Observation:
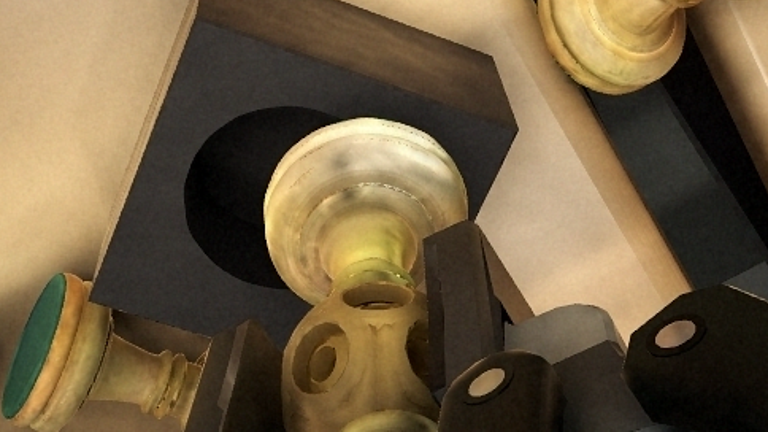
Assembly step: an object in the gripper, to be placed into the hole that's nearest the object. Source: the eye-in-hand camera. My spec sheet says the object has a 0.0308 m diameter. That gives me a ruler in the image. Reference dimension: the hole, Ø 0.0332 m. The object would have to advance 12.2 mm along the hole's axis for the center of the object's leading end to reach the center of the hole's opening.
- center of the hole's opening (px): [287, 200]
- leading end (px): [366, 205]
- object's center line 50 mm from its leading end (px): [379, 414]
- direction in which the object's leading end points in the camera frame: [-0.06, -0.42, 0.91]
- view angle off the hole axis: 28°
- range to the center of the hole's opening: 22.1 cm
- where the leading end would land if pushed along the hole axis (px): [362, 169]
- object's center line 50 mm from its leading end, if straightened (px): [387, 405]
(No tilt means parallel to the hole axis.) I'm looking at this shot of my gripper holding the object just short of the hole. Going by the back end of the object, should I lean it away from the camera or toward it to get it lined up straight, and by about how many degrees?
Toward the camera, 2°
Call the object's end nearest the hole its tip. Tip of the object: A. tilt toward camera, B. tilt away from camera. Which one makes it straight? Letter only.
B
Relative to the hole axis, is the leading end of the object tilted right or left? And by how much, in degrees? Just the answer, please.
right, 1°
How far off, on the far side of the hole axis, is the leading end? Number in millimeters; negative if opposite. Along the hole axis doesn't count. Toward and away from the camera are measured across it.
-4.8
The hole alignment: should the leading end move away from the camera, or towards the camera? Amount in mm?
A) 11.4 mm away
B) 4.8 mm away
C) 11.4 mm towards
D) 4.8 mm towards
B
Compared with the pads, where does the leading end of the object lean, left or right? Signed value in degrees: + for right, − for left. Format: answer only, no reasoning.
-1
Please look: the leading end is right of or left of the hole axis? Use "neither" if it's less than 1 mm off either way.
right
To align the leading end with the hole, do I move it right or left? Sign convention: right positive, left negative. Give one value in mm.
-12.3
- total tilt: 2°
